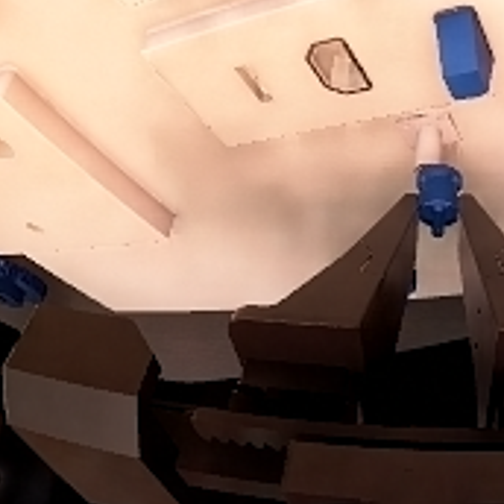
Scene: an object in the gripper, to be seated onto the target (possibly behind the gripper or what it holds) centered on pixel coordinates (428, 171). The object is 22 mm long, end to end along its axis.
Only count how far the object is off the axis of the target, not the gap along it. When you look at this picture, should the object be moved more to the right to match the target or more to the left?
left
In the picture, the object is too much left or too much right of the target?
Too much right
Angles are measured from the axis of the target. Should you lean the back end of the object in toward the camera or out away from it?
away
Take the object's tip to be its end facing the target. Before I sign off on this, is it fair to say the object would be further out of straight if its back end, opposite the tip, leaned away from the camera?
No
